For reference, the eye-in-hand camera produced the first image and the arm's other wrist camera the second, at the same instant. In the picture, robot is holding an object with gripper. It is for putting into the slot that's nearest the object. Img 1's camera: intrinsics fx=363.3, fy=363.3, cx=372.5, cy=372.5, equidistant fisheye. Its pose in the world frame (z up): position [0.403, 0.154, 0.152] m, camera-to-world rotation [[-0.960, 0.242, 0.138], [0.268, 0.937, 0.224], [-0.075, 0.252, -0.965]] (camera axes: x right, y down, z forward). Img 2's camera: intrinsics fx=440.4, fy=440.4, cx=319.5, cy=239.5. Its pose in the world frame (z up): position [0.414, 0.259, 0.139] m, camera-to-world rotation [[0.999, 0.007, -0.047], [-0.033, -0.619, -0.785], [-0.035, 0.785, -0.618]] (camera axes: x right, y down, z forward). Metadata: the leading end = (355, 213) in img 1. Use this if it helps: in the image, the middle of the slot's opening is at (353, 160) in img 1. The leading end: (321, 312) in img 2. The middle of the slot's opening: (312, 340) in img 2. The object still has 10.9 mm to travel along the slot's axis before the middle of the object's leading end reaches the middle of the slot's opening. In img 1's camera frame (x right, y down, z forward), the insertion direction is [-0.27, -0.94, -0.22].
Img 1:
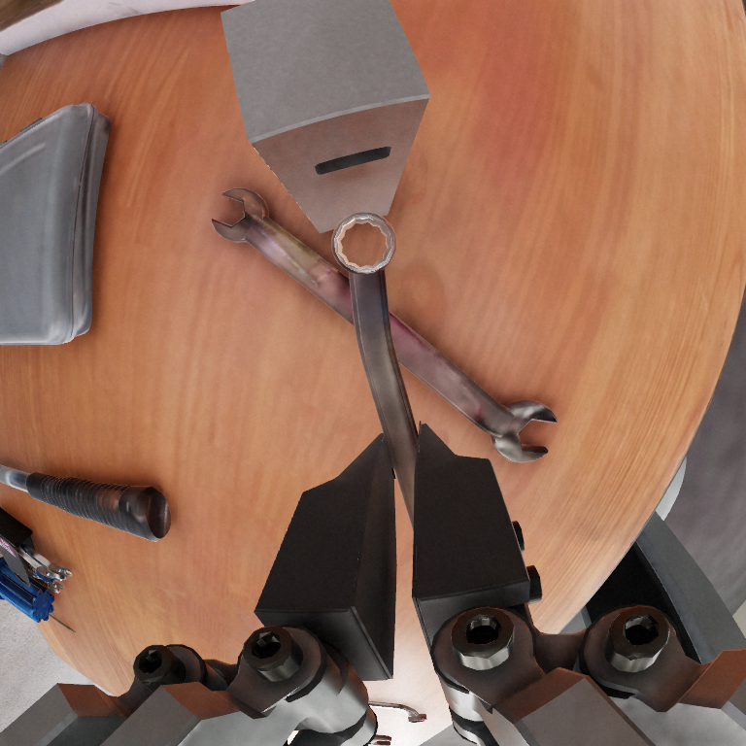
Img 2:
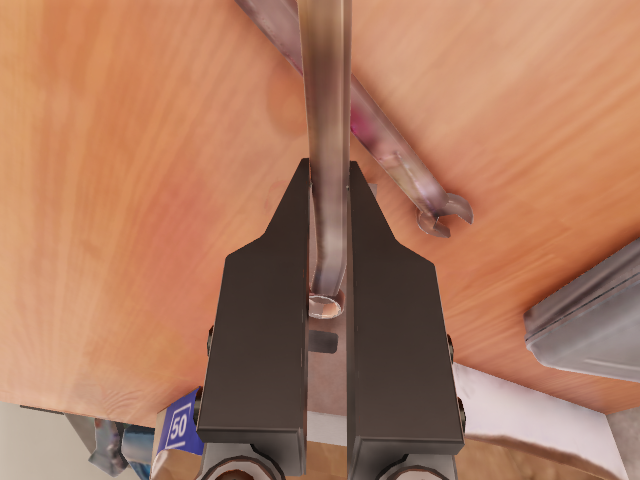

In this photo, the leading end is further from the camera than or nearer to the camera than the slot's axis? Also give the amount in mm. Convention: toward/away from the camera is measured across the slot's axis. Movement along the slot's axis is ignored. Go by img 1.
4.4 mm further
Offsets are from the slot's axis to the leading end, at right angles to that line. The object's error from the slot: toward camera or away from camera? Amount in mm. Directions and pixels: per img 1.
Away from camera, 4.4 mm.
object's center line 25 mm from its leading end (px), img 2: (319, 266)
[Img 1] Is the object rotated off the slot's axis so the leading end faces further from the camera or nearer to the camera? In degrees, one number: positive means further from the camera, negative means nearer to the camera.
0
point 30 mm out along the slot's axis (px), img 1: (391, 293)
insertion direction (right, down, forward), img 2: [0.03, 0.62, 0.78]
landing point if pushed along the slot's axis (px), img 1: (342, 170)
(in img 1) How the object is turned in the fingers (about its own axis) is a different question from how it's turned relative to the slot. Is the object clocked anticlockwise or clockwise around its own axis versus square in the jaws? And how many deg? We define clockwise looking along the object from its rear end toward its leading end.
7 degrees clockwise
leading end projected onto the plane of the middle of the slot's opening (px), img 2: (322, 328)
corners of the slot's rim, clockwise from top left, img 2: (290, 327), (339, 333), (336, 354), (286, 348)
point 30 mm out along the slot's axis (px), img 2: (307, 292)
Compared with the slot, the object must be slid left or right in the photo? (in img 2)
Left
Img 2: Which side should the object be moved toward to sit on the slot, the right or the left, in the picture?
left
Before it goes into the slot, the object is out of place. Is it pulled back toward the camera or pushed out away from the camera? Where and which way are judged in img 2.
Pushed out
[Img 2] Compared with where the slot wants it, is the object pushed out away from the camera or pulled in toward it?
Pushed out
